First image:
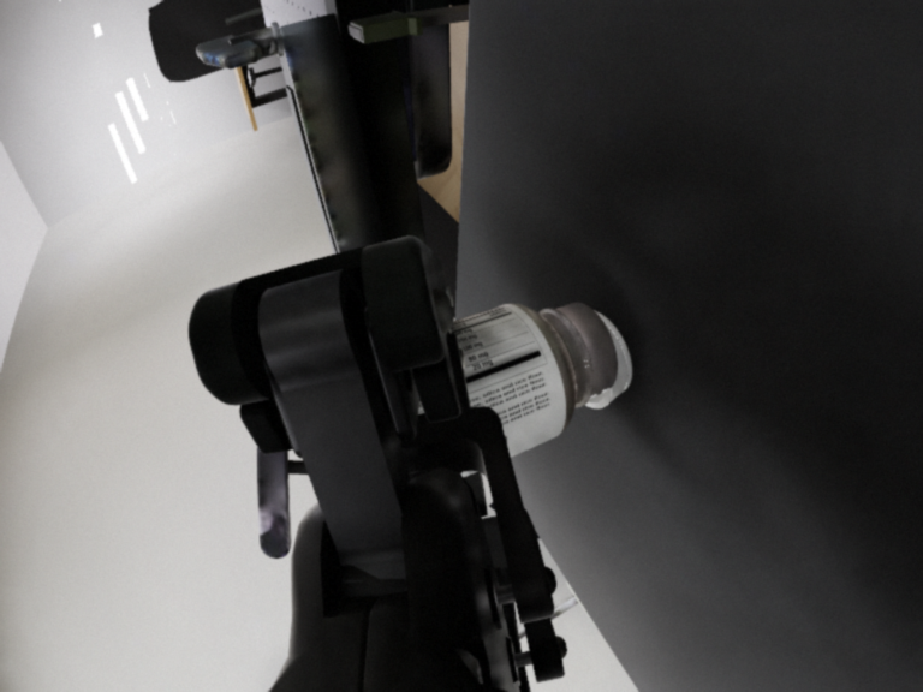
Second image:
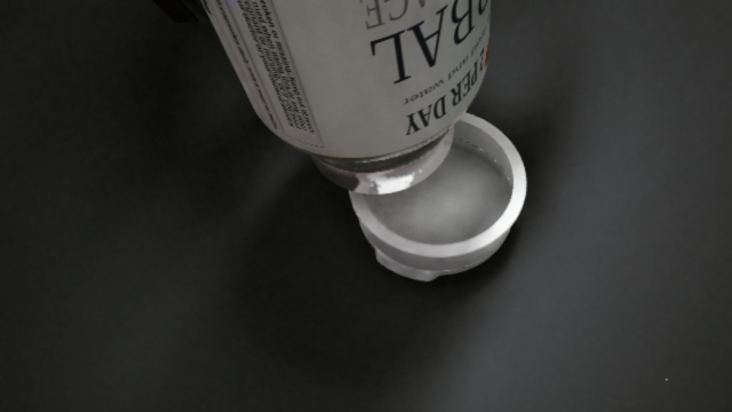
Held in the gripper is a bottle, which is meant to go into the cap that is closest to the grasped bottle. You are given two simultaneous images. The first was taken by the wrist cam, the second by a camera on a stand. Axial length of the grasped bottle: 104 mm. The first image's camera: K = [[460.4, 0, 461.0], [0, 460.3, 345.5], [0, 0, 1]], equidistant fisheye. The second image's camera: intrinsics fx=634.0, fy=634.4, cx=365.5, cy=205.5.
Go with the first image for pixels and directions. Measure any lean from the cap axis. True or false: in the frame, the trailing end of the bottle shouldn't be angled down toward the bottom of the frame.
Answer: False

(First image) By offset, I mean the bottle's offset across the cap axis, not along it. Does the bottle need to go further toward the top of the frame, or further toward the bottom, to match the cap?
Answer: Further toward the bottom

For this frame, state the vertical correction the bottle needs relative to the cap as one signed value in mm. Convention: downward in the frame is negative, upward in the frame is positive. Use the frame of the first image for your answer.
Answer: -4 mm

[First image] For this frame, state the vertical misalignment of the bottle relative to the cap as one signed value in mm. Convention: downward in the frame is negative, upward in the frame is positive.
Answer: +4 mm

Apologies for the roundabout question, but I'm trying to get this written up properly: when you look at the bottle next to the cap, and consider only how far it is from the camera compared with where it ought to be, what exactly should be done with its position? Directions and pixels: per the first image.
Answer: Move it farther from the camera

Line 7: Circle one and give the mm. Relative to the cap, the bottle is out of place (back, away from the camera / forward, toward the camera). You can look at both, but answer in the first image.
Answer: Forward, toward the camera, 17 mm
